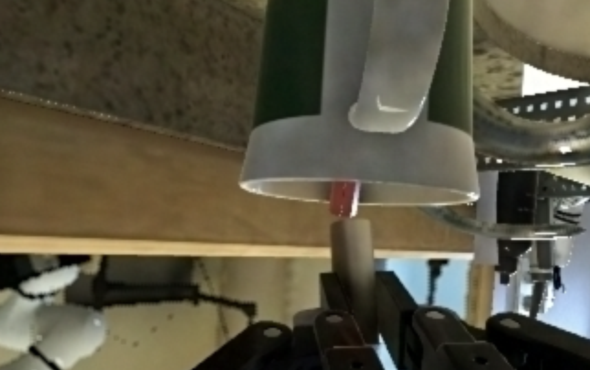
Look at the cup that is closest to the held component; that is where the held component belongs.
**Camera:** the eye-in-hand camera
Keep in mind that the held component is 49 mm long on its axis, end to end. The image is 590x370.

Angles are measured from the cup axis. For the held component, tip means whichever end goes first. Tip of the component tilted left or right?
Left

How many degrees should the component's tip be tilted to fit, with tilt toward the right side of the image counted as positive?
8°

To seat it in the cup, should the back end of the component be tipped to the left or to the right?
left

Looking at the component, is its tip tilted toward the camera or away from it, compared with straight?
away

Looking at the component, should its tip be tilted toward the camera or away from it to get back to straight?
toward
